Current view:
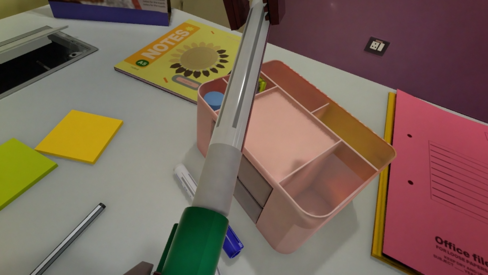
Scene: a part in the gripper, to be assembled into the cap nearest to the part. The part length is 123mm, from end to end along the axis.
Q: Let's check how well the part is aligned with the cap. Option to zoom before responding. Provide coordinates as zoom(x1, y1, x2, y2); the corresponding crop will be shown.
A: zoom(110, 90, 280, 260)
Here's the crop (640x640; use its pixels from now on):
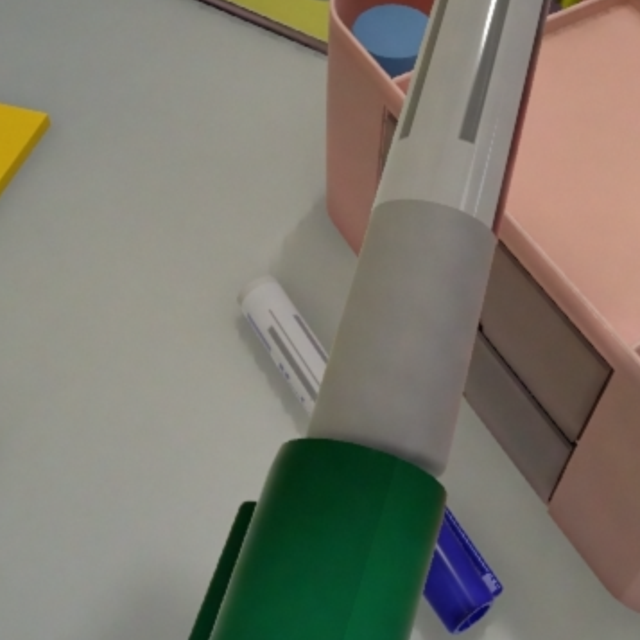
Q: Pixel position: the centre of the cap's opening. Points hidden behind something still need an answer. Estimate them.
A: x=362, y=475
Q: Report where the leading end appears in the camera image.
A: x=373, y=462
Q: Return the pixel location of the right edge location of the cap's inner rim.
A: x=438, y=498
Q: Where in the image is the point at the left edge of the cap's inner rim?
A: x=286, y=453
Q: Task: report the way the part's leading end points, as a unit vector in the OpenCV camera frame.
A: [-0.19, 0.85, -0.48]
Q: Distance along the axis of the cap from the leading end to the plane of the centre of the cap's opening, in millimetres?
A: 2 mm
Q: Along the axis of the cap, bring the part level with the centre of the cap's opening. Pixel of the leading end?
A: x=368, y=478
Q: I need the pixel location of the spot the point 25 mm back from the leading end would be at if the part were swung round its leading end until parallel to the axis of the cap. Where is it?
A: x=442, y=239
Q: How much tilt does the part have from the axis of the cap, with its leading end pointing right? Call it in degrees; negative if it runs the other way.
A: +2.8
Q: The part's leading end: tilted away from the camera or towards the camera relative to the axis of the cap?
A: Away
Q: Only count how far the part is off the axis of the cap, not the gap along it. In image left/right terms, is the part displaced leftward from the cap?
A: No
